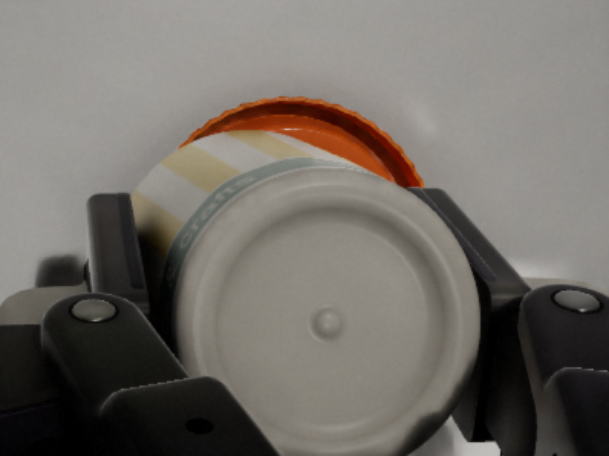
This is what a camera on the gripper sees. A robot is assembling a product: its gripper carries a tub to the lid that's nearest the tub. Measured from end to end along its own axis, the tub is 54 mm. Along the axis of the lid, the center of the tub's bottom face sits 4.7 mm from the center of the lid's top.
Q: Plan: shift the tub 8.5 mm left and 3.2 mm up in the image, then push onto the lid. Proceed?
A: No. That move goes the wrong way. Move the tub 8.5 mm right and 3.2 mm up in the image. Then push it straight on.
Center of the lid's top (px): [292, 245]
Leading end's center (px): [248, 267]
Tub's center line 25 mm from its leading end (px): [280, 289]
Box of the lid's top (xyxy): [170, 123, 413, 369]
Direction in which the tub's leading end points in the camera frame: [-0.07, 0.01, 1.00]
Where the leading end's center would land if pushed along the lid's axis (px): [243, 264]
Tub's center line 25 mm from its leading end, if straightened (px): [277, 287]
